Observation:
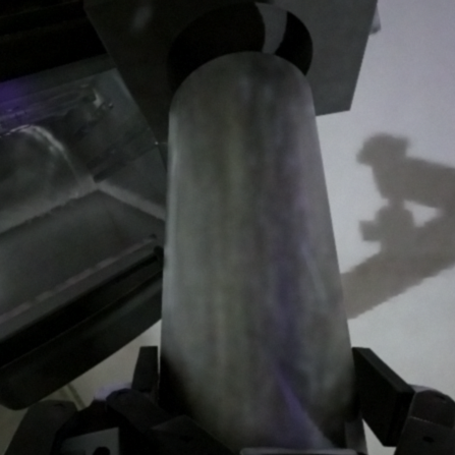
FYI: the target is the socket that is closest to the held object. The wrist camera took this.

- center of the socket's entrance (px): [237, 70]
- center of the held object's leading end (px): [239, 116]
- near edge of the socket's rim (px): [234, 3]
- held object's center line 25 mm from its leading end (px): [241, 158]
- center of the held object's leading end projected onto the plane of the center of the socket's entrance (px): [237, 74]
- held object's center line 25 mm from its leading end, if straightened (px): [241, 163]
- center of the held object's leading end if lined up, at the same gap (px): [239, 112]

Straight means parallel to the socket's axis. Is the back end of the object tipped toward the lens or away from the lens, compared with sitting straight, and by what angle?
Toward the lens, 9°

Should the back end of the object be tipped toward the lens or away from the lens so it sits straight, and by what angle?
Away from the lens, 9°

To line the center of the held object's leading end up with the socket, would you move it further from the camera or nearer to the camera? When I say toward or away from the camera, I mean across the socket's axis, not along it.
nearer

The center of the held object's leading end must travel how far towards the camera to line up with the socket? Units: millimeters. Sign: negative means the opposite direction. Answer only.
2.9
